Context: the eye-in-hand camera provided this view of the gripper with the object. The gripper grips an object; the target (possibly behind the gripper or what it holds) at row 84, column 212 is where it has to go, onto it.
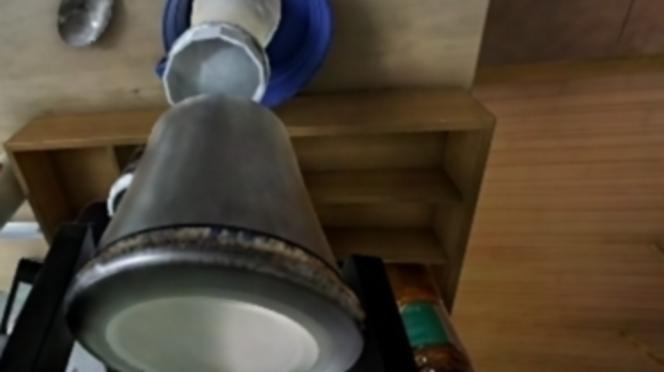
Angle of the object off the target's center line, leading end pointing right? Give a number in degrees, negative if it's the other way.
-6.2
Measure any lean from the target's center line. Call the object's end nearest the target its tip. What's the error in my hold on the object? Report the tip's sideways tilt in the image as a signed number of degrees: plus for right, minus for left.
-6.2°
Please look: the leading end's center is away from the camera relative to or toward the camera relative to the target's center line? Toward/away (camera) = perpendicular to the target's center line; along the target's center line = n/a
away
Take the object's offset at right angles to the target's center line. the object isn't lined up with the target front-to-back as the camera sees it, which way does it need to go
forward, toward the camera
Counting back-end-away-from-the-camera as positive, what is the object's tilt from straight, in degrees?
8.0 degrees
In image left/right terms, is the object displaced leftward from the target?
No
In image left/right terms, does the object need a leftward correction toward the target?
Yes
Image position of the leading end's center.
(218, 151)
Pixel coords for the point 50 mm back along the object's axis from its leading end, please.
(212, 290)
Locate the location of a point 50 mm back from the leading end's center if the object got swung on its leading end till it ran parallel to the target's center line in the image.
(195, 268)
